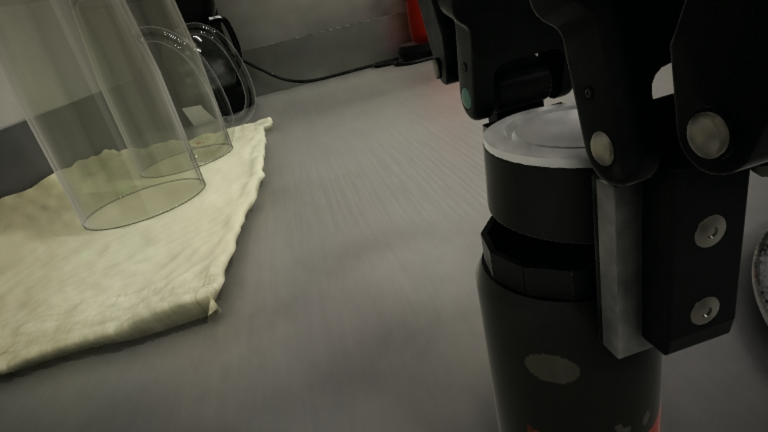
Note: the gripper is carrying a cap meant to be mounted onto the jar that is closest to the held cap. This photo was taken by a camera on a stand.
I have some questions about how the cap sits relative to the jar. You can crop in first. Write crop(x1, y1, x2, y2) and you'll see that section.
crop(400, 0, 760, 360)
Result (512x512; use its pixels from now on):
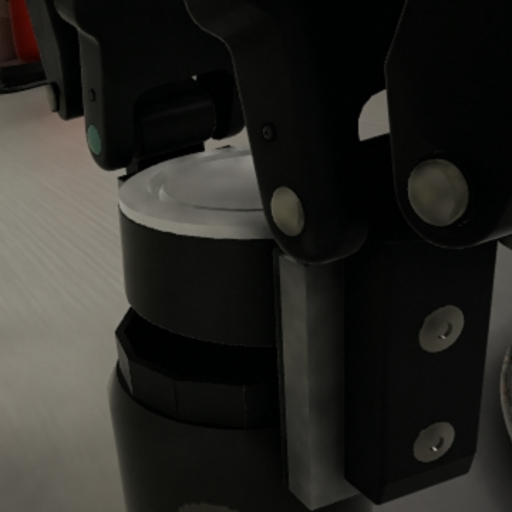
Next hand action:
Swing the cap's top 3° to the left, pivoting on its bottom. Shift the cap 4.9 mm to the left and 2.8 mm nearer to the camera. Then guide it straight on.
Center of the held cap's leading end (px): (261, 282)
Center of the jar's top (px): (229, 322)
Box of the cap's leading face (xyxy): [125, 236, 420, 347]
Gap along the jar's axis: 5.3 mm
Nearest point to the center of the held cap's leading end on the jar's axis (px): (227, 292)
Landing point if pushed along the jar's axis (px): (262, 312)
